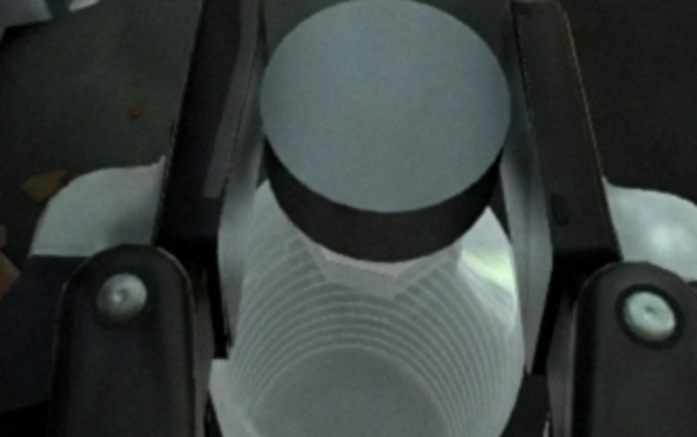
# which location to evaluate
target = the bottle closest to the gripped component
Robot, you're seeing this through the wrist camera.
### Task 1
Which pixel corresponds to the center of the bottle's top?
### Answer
(378, 189)
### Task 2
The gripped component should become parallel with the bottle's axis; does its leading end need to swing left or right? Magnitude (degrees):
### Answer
2° left
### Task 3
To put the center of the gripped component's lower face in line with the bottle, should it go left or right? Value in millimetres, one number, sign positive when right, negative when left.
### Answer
0.2
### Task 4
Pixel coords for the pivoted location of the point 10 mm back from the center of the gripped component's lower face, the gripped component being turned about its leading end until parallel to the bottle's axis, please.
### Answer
(385, 112)
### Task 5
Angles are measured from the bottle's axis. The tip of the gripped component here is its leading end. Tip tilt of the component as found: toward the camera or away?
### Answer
As found, the tip is tilted 6° toward the camera.
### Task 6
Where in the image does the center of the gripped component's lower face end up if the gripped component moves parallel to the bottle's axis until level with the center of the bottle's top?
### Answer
(374, 214)
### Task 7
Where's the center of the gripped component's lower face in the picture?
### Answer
(381, 149)
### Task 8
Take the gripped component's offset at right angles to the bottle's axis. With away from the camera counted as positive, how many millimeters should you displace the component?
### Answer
3.8 mm
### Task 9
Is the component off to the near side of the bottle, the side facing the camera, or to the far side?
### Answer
near
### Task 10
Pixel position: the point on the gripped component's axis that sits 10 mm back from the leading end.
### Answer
(384, 104)
